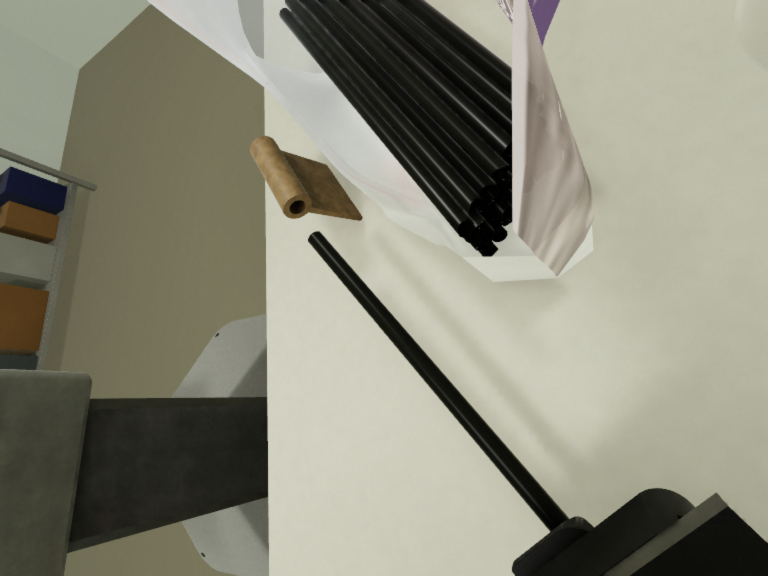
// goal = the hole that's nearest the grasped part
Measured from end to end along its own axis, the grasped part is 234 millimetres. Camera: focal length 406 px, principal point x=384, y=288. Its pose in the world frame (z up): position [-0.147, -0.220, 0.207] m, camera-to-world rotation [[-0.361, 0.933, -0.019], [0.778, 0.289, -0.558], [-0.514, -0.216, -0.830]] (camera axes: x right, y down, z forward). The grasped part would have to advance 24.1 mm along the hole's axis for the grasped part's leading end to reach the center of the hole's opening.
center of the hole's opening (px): x=297, y=207
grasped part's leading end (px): x=314, y=237
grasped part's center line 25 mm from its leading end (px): x=339, y=266
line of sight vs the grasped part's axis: 53°
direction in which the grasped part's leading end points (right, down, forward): [-0.60, -0.67, 0.44]
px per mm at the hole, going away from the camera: 1.3
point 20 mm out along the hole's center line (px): x=311, y=230
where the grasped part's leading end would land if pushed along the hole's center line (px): x=298, y=209
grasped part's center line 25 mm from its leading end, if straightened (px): x=333, y=269
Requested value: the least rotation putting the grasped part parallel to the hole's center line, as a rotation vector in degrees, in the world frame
[4, -3, -7]
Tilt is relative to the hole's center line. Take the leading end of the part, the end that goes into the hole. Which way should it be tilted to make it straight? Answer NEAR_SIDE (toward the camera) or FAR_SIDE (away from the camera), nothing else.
FAR_SIDE
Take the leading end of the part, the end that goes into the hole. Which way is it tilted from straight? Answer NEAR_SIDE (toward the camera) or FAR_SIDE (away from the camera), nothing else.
NEAR_SIDE
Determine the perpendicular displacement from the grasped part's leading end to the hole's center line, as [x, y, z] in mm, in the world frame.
[-0.8, 0.5, 1.6]
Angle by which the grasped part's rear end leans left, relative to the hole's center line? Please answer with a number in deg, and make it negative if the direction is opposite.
-8
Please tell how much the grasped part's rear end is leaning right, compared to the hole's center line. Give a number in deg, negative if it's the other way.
+8
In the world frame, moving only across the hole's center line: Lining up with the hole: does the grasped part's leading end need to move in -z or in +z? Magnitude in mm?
1.6 mm +z
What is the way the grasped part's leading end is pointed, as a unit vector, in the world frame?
[-0.42, -0.90, 0.09]
